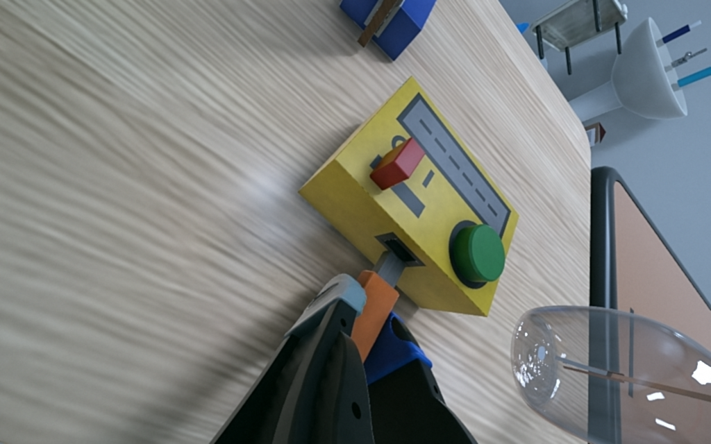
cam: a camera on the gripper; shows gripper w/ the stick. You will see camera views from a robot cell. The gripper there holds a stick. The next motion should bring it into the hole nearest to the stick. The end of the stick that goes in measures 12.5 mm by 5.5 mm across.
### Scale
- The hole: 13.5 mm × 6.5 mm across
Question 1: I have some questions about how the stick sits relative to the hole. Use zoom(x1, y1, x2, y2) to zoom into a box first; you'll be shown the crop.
zoom(320, 220, 440, 340)
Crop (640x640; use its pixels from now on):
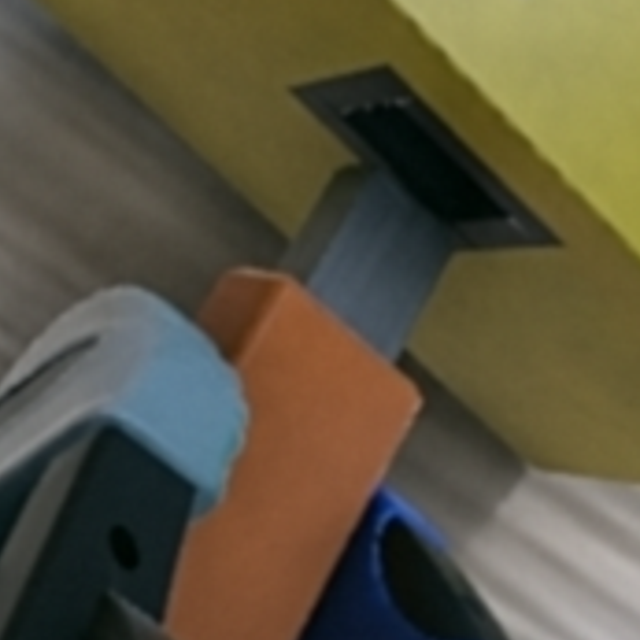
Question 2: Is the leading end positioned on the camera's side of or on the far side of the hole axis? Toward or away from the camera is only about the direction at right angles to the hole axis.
far side
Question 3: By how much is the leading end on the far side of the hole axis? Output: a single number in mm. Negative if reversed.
6.2
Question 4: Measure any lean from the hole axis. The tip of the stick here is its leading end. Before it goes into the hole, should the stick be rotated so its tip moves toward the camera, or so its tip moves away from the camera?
It should be rotated so its tip moves away from the camera.
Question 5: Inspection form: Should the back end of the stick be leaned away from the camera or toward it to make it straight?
The back end should be leaned 5.9° toward the camera.
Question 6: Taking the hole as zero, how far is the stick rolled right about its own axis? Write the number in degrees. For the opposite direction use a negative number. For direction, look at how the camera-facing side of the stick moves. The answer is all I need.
4.4
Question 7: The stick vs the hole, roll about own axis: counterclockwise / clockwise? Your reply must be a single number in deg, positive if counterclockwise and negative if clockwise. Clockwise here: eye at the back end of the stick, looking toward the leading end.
-4.4
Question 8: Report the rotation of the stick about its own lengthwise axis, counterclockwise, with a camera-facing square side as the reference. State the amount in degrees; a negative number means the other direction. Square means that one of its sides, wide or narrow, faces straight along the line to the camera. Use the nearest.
-35.0
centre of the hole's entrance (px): [422, 164]
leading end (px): [401, 198]
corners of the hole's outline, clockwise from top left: [342, 116], [396, 105], [504, 214], [446, 219]
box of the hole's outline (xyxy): [342, 105, 504, 219]
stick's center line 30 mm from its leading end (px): [237, 488]
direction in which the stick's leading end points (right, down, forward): [0.52, -0.76, 0.38]
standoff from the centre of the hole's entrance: 0.9 mm
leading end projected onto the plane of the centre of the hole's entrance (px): [406, 191]
